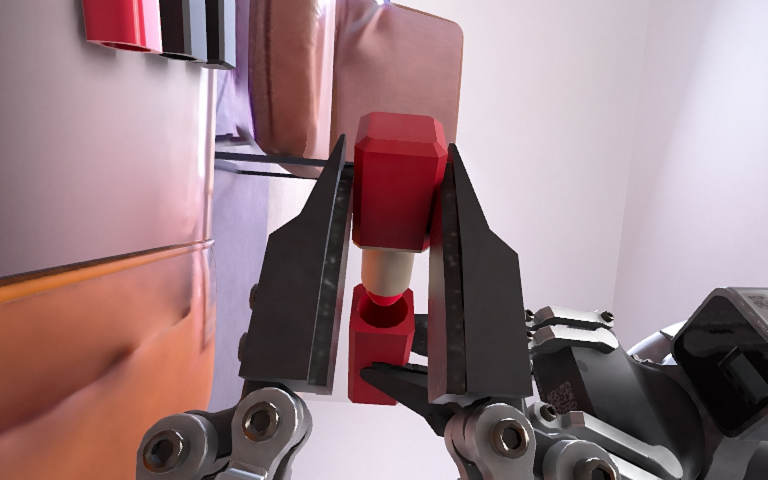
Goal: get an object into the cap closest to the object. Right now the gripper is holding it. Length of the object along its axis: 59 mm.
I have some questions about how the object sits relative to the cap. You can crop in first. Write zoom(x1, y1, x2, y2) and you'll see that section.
zoom(280, 140, 490, 350)
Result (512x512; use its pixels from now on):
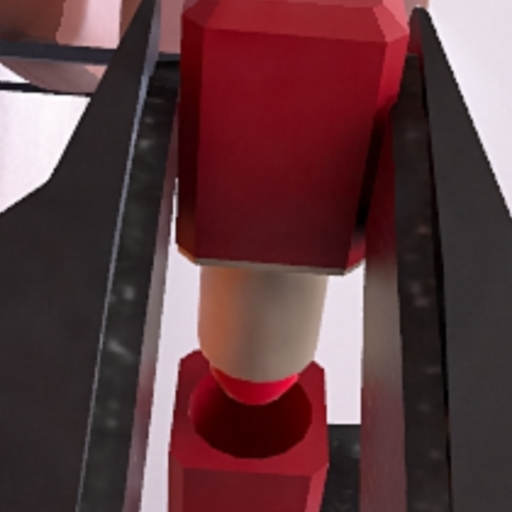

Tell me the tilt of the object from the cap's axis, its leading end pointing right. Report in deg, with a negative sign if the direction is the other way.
0

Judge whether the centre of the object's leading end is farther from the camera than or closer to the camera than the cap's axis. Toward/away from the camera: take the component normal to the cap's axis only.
farther

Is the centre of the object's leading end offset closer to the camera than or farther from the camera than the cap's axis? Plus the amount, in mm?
2 mm farther
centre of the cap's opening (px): [250, 408]
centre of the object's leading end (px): [252, 386]
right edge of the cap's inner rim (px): [312, 415]
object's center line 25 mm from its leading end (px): [267, 243]
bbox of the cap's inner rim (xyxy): [188, 362, 311, 459]
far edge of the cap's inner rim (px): [255, 363]
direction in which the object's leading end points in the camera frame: [-0.07, 0.77, 0.63]
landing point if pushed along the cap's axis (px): [251, 398]
